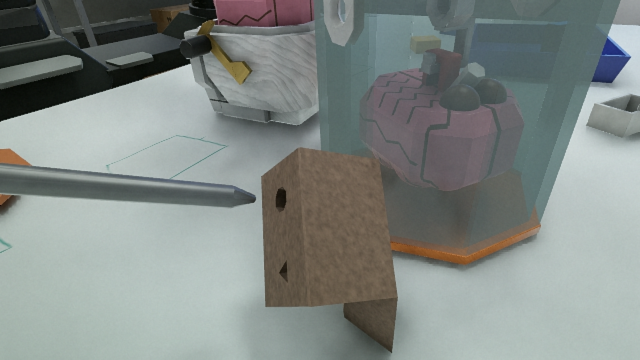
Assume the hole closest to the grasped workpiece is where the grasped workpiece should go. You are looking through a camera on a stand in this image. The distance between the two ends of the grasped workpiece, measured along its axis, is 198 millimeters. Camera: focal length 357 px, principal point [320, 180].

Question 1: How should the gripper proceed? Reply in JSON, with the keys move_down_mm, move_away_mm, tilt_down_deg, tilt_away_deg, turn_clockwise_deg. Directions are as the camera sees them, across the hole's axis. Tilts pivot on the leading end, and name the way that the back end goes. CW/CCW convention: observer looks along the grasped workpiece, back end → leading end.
{"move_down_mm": -0.3, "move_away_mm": -3.2, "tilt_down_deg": 1, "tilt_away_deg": -1, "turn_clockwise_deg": 0}
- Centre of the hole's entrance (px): [280, 199]
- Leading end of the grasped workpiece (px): [255, 198]
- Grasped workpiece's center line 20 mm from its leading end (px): [180, 192]
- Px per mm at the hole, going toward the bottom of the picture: 3.5
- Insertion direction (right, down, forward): [0.85, 0.09, 0.52]
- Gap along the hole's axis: 6.4 mm
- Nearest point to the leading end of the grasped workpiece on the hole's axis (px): [259, 198]
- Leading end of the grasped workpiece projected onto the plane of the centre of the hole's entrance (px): [276, 200]
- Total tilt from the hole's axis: 1°
